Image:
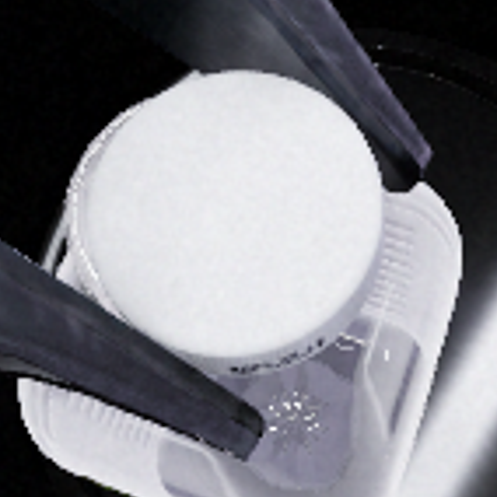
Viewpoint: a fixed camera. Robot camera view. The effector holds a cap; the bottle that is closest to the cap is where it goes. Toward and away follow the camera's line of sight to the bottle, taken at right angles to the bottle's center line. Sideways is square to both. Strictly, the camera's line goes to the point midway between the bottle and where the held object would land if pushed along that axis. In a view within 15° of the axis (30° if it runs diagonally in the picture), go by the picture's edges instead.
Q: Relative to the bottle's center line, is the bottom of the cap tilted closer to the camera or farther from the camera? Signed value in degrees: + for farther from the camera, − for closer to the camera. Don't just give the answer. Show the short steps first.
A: Bottom at (244, 232)
10 mm back along its center line: (235, 209)
If it were straight, that would be at (235, 208)
The difference has a component of 0.1 px closer to the camera
At about 7.1 px/mm, that's 0.1 / 7.1 = 0.0 mm
Its upper end leans asin(0.0 / 10) = 0° that way
Final answer: 0

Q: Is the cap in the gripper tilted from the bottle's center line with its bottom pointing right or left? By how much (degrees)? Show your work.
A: Bottom at (244, 232)
10 mm back along its center line: (235, 209)
If it were straight, that would be at (235, 208)
The difference has a component of 0.6 px left
At about 7.61 px/mm, that's 0.6 / 7.61 = 0.1 mm
Its upper end leans asin(0.1 / 10) = 1° that way, so its bottom points right
Final answer: 1 degree right

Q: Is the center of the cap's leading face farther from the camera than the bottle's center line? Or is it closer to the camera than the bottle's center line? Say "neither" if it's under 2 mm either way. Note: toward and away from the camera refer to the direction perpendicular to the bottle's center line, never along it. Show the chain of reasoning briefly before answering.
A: Bottom at (244, 232), bottle at (187, 196)
Gap along the axis ≈ 0.3 mm
Pushed straight on, it lands at (244, 232)
Its miss has a component of 56.3 px closer to the camera
Scale that way ≈ 6.57 px/mm
Offset = 56.3 / 6.57 = 8.6 mm
Final answer: Closer
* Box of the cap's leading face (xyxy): [105, 104, 385, 376]
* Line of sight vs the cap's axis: 19 degrees
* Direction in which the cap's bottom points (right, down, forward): [0.06, 0.44, 0.89]
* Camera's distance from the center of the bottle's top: 14.9 cm
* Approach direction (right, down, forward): [0.05, 0.45, 0.89]
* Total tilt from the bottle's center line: 0 degrees
